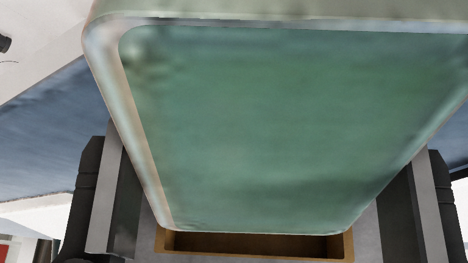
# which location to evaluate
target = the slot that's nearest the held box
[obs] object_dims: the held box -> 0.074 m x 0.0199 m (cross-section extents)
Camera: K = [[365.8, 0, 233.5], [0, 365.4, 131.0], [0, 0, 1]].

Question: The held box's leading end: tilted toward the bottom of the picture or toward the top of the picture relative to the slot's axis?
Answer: Down
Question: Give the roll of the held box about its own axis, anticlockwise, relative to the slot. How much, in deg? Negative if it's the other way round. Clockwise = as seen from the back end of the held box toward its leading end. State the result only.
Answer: 1
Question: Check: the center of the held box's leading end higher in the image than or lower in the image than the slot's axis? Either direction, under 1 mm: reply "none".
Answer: Higher
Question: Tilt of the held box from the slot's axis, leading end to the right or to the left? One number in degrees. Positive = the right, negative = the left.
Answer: 0
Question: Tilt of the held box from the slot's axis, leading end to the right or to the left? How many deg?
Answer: 0 degrees
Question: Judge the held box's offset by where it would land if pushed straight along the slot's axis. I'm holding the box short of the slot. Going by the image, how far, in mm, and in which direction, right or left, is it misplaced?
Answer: 1.7 mm, left
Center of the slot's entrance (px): (254, 228)
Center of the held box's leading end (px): (251, 210)
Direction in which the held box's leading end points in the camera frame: [-0.03, 0.54, 0.84]
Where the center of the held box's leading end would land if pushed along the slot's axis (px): (250, 214)
